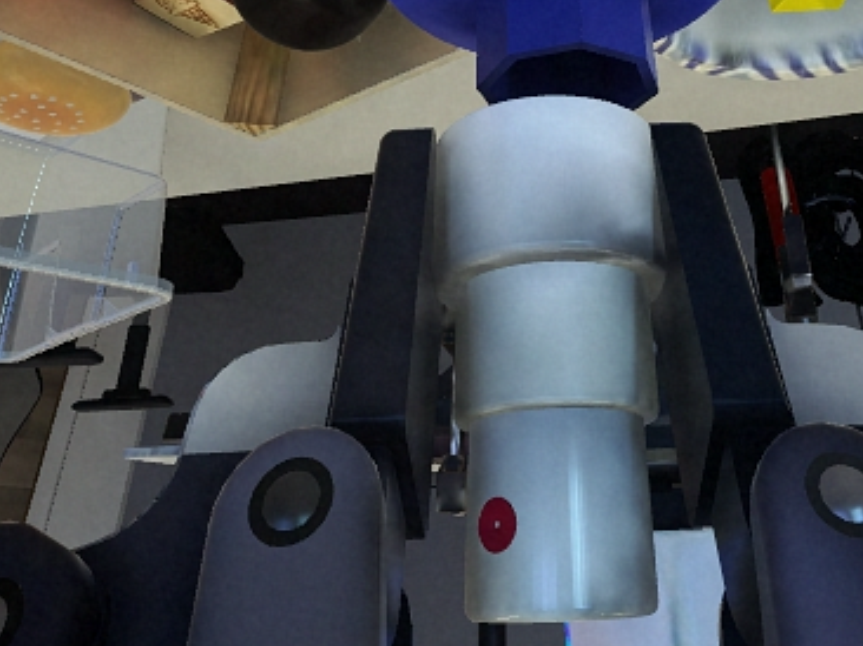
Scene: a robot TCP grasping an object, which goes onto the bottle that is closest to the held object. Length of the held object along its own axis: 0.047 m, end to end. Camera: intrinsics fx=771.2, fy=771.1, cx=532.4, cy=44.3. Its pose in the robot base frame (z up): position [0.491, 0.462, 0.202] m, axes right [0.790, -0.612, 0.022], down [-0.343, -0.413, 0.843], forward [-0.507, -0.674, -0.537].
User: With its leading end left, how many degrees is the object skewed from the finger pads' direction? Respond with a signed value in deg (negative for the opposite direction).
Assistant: 0

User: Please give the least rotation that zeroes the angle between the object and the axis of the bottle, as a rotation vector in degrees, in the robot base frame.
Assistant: [1, -2, 0]

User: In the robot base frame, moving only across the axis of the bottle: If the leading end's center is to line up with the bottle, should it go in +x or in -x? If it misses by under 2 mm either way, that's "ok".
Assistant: +x

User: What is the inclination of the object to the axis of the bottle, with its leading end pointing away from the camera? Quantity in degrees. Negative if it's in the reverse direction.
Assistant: 2

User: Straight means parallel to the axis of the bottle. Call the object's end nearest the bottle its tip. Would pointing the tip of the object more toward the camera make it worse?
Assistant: No

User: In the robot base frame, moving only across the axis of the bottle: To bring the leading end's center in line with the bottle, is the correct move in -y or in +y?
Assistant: +y

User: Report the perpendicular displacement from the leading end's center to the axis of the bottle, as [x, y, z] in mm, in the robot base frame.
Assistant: [6.0, 3.1, 0.0]

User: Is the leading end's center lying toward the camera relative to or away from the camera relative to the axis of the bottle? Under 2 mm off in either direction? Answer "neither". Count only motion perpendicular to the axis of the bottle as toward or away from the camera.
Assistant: Away

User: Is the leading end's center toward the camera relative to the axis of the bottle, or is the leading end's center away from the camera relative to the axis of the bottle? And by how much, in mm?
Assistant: Away, 6.0 mm

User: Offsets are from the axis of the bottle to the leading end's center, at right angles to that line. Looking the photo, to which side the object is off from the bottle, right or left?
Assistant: Left
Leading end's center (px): [546, 150]
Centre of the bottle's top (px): [569, 91]
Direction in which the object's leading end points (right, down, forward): [-0.03, -0.82, 0.57]
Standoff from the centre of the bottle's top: 4.9 mm
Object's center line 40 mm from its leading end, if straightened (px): [559, 527]
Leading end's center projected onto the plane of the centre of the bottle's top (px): [545, 115]
